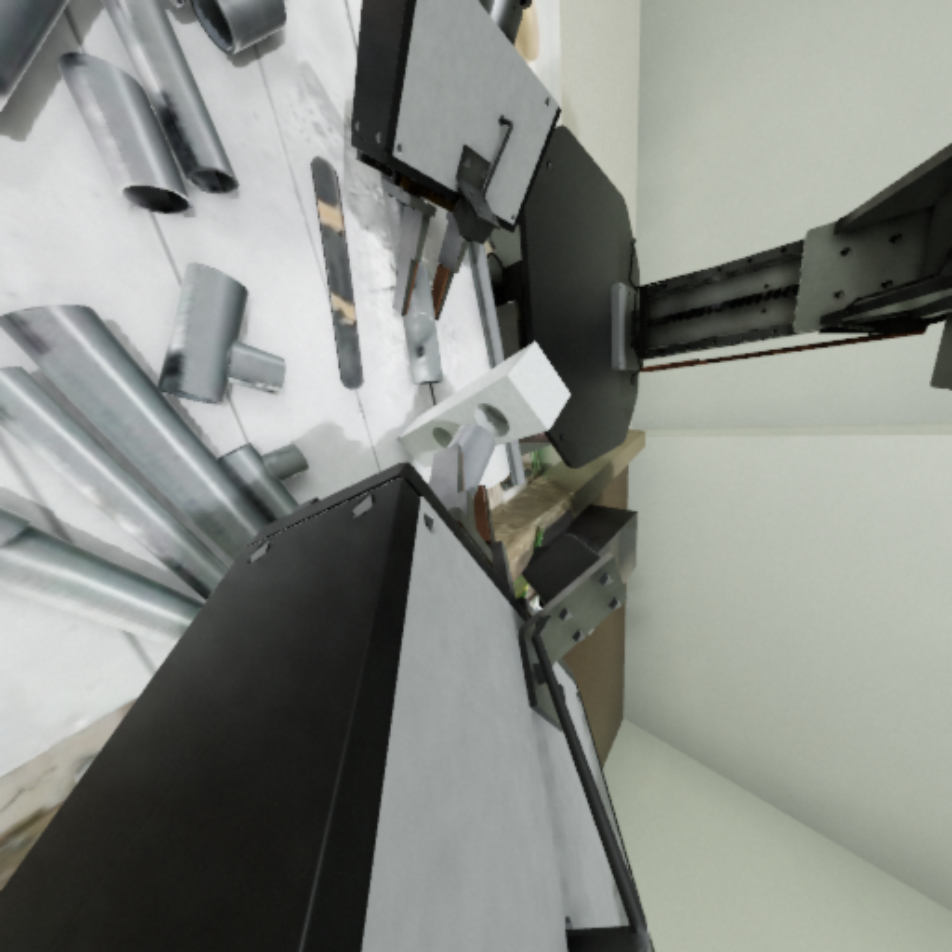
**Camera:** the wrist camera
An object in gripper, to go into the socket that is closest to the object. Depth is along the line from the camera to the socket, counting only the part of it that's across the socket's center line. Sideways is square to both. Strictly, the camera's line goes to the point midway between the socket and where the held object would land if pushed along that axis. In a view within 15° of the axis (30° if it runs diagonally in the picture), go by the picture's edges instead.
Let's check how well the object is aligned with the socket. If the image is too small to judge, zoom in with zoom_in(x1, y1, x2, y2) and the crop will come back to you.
zoom_in(390, 320, 580, 510)
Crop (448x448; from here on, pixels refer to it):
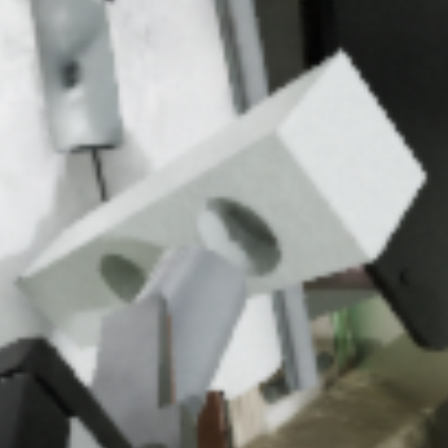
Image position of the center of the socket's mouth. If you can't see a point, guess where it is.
[238, 238]
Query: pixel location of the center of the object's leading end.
[202, 283]
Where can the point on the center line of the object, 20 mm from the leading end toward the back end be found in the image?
[180, 330]
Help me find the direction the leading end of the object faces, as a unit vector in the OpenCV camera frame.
[0.30, -0.71, 0.64]
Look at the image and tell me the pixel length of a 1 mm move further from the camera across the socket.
2.1
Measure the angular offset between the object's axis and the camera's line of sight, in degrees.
44°
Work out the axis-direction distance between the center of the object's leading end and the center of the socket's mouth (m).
0.0176 m
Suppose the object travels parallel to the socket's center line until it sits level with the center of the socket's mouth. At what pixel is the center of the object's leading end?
[232, 245]
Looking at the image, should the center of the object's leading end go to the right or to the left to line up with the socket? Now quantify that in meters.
right, 0.0002 m
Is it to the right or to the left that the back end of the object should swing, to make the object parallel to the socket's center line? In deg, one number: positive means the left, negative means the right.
8
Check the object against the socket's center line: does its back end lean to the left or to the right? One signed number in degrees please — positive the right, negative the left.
8
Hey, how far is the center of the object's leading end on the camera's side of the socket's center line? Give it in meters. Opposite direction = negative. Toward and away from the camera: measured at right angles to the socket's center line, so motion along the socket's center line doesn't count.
-0.0042
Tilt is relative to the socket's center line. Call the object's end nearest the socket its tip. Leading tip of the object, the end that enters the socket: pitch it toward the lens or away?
Toward the lens
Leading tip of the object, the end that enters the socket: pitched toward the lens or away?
Away
